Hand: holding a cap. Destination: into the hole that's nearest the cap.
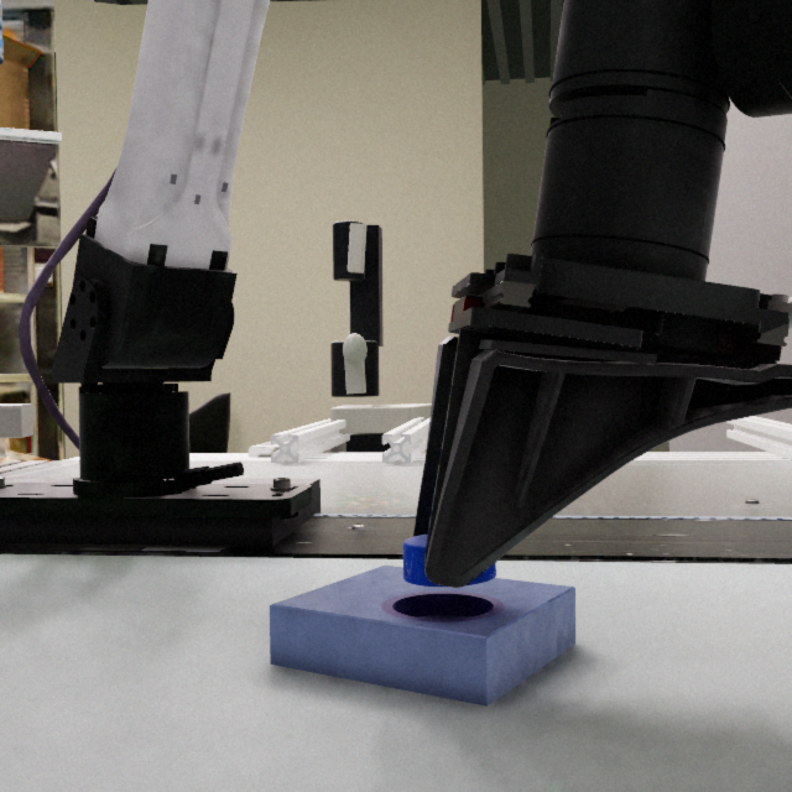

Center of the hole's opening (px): (442, 605)
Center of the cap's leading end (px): (449, 576)
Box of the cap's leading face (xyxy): [403, 566, 496, 587]
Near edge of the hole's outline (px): (442, 619)
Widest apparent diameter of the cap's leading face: 93 px
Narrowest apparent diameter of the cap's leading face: 20 px
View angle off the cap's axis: 78°
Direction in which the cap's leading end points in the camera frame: [0.05, 1.00, 0.02]
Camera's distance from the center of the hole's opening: 32.1 cm
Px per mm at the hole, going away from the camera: 0.8
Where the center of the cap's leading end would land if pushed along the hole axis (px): (450, 605)
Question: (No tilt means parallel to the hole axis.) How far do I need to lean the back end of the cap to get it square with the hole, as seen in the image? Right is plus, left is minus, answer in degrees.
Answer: 2°
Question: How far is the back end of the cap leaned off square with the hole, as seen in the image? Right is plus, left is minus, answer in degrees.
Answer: -2°
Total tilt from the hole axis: 2°
